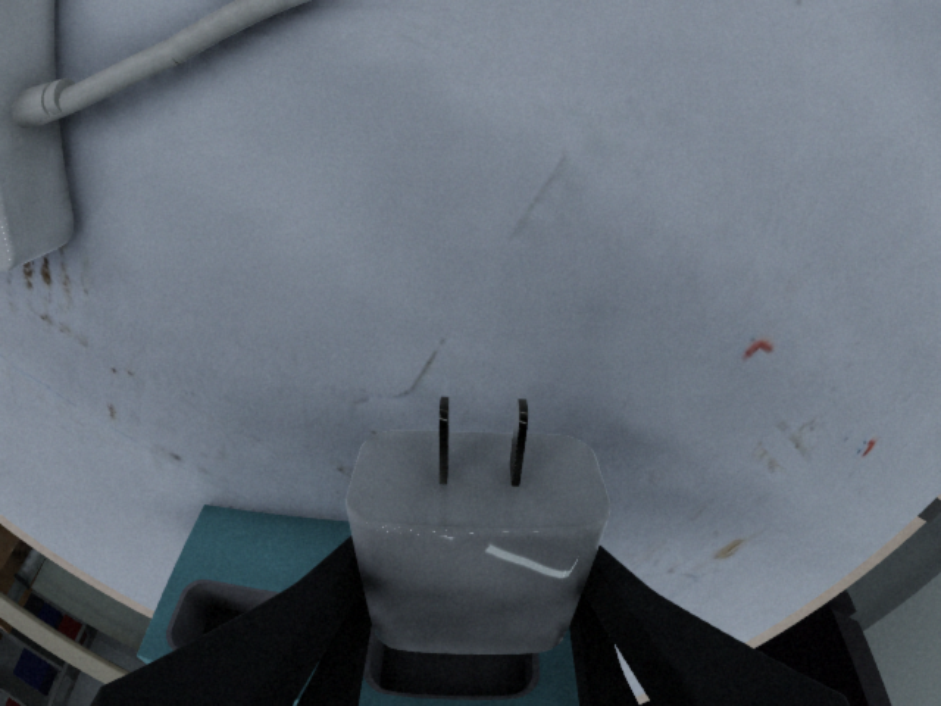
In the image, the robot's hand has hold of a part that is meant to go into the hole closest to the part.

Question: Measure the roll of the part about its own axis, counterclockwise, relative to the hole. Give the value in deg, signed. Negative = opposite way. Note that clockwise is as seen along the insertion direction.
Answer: +1

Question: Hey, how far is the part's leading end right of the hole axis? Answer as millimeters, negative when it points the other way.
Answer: +5.4

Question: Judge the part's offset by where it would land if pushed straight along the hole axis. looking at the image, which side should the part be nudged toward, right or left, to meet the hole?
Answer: left

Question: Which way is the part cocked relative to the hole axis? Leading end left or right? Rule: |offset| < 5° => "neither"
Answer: neither

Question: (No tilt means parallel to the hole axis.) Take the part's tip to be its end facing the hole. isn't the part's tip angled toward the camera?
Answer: yes

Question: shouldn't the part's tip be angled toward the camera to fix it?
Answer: no

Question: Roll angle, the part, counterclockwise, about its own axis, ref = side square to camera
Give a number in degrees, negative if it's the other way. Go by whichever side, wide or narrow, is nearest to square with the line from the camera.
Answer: +3

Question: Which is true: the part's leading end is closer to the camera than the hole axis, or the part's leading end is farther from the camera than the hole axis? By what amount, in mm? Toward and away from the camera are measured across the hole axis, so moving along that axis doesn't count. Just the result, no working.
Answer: 0.3 mm closer

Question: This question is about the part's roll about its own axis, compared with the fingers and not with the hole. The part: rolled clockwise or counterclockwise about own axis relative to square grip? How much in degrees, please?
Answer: 0°
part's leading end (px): (469, 610)
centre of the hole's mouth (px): (451, 652)
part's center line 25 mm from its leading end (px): (474, 552)
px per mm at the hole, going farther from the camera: 2.9
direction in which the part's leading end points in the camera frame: [-0.04, 0.88, 0.46]
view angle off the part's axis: 31°
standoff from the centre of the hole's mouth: 30.8 mm
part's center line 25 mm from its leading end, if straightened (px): (470, 560)
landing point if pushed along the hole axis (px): (469, 652)
